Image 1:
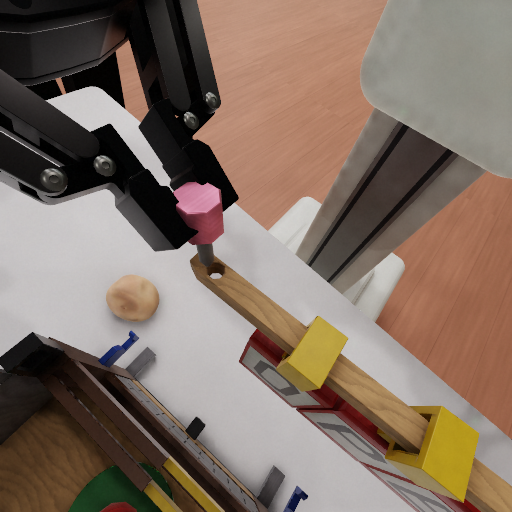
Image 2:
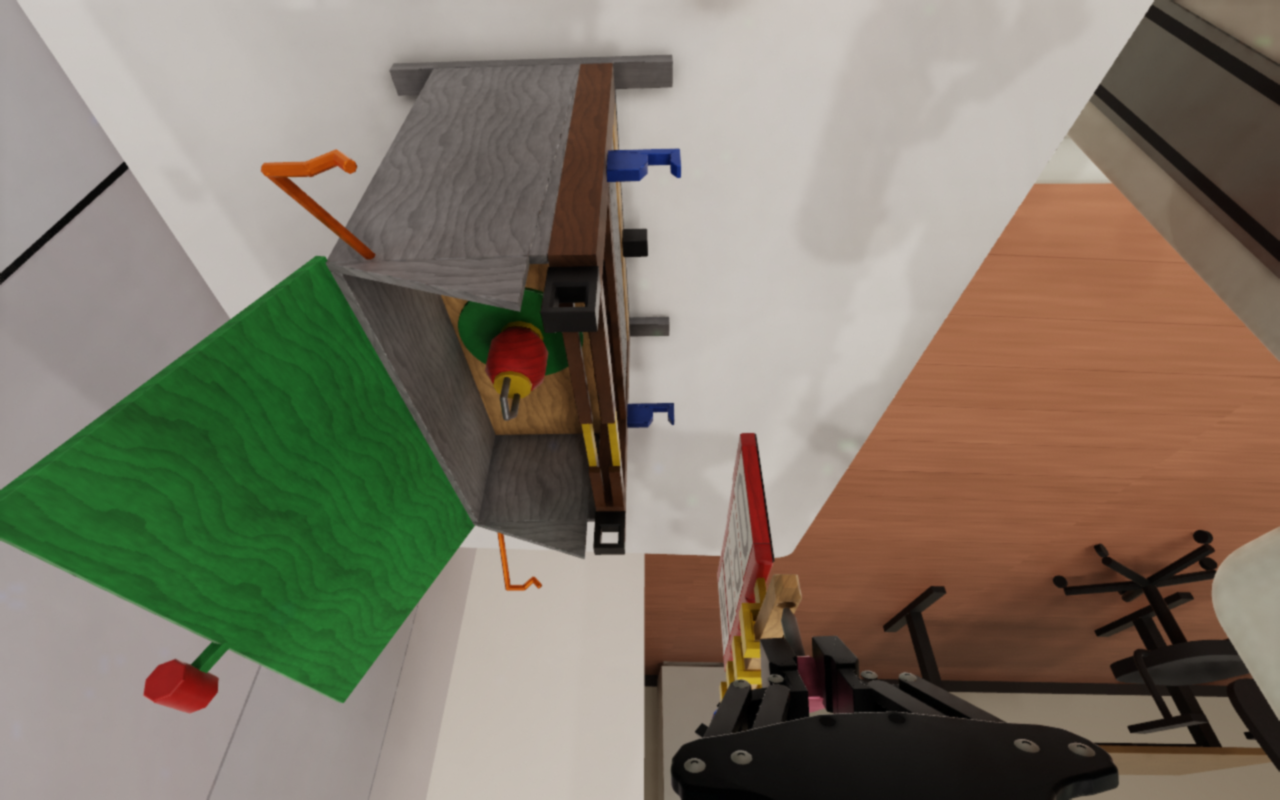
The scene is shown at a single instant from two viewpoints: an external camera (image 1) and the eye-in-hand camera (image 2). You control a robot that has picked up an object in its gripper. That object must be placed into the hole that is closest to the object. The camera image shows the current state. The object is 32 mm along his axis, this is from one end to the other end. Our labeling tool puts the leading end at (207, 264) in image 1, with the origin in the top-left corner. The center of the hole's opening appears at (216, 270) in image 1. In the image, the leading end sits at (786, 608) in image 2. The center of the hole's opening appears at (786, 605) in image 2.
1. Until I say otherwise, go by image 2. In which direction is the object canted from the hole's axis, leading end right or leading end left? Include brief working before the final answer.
Leading end at (786, 608)
20 mm back along its center line: (799, 666)
If it were straight, that would be at (795, 669)
The difference has a component of 4.4 px right
At about 3.13 px/mm, that's 4.4 / 3.13 = 1.4 mm
Its tail end leans asin(1.4 / 20) = 4° that way, so its leading end points left
=> Left
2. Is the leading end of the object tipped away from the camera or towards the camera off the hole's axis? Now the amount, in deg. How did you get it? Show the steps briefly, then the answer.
Leading end at (786, 608)
20 mm back along its center line: (799, 666)
If it were straight, that would be at (795, 669)
The difference has a component of 2.1 px towards the camera
At about 0.78 px/mm, that's 2.1 / 0.78 = 2.7 mm
Its tail end leans asin(2.7 / 20) = 8° that way, so its leading end points away from the camera
=> Away, 8 degrees
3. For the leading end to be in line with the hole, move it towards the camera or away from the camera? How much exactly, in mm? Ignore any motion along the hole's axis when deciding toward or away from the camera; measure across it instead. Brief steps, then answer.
Image 2: leading end at (786, 608), hole at (786, 605)
Image 1: leading end at (207, 264), hole at (216, 270)
Let g be the gap along the axis, d the offset away from image 2's camera, and s the offset to the right in image 2
s ≈ -0.3 mm
In image 2 it looks 1.1 mm out along the axis: 0.95 g + 0.32 d = 1.1
In image 1 it looks -2.9 mm across the axis (right is positive): 0.88 d + 0.47 s = -2.9
Solving: g = 2.2 mm, d = -3.1 mm
=> Away, 3.1 mm
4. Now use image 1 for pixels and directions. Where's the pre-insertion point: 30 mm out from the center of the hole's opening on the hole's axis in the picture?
(217, 221)
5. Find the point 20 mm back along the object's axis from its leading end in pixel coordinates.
(201, 226)
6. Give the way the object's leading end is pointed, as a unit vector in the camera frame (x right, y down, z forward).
[-0.05, 0.59, 0.81]
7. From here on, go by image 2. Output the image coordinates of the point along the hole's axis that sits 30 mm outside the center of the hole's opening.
(800, 697)
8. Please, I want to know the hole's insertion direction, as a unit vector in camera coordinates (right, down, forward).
[0.01, -0.78, 0.63]
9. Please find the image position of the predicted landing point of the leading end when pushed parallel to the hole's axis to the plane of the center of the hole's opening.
(785, 602)
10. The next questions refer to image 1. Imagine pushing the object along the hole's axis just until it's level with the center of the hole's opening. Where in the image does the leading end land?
(208, 267)
